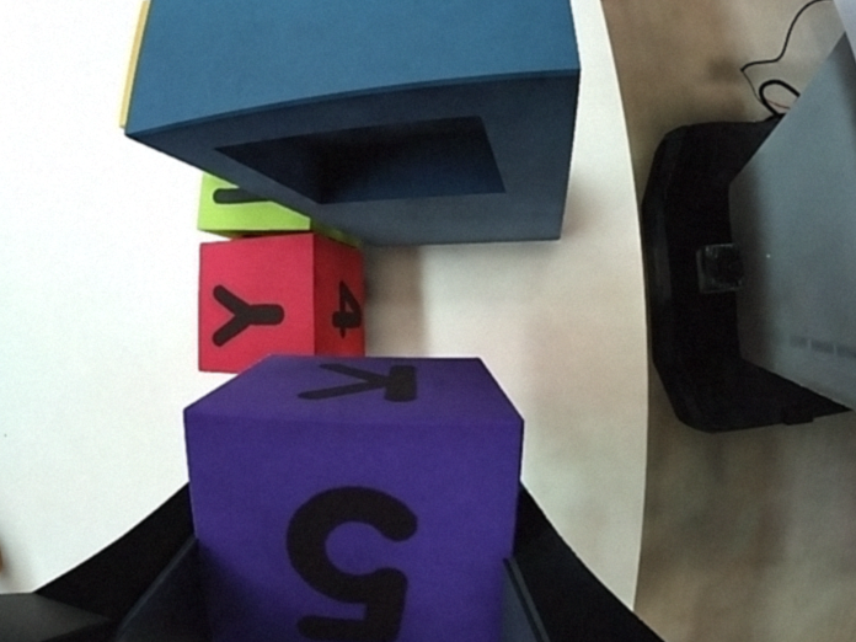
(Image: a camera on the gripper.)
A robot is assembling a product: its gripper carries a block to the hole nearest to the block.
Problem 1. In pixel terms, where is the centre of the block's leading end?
(363, 380)
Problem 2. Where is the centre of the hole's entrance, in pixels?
(378, 171)
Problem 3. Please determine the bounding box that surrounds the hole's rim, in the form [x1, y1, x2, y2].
[212, 115, 506, 204]
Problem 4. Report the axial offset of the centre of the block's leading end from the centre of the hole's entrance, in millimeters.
43.2 mm
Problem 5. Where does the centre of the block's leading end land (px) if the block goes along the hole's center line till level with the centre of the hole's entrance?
(366, 154)
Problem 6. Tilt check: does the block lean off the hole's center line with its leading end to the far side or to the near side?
near side
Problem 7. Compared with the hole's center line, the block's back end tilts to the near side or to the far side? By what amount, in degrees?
far side, 7°
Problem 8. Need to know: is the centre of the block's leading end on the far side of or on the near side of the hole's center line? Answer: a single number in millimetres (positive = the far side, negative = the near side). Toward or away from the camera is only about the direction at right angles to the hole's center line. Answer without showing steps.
-11.2
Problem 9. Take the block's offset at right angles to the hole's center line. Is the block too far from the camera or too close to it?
Too close to the camera, by 11.2 mm.
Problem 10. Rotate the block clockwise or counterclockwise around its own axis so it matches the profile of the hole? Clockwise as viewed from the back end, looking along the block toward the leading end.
counterclockwise
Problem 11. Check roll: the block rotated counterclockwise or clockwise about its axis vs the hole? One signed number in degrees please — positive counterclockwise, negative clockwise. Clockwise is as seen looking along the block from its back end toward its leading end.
-15
